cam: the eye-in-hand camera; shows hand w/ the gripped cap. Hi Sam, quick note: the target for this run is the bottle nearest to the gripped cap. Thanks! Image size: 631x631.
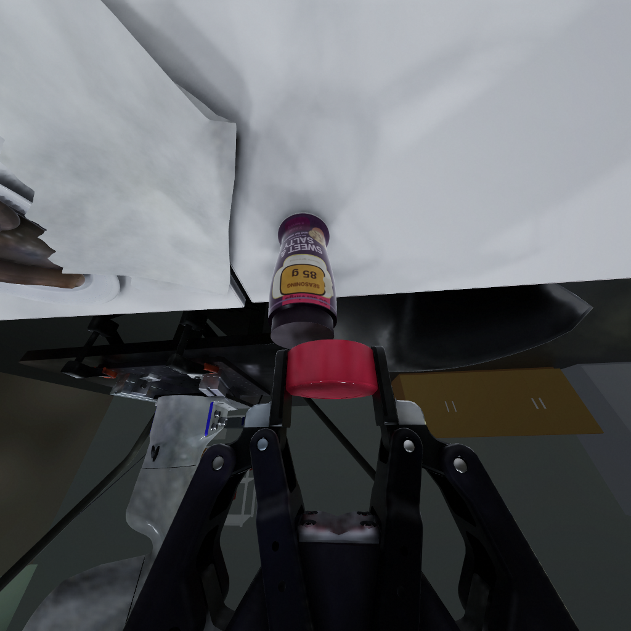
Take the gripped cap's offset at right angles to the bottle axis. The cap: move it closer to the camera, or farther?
Farther
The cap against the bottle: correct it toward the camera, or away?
away
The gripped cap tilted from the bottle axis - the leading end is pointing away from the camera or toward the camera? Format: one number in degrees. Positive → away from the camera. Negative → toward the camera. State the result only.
-1.8
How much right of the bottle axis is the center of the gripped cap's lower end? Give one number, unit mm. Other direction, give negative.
16.9
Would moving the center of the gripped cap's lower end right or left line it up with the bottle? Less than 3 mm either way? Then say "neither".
left
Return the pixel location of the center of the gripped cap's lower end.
[330, 356]
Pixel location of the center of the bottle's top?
[302, 337]
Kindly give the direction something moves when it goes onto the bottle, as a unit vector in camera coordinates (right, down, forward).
[-0.02, -0.84, 0.54]
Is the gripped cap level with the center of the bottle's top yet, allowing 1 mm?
no
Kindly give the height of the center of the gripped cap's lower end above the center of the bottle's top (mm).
16.5 mm
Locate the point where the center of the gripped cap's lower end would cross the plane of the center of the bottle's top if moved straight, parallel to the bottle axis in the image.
[328, 331]
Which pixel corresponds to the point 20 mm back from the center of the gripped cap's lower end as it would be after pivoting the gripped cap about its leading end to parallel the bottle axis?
[332, 391]
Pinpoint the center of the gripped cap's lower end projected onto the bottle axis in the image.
[302, 361]
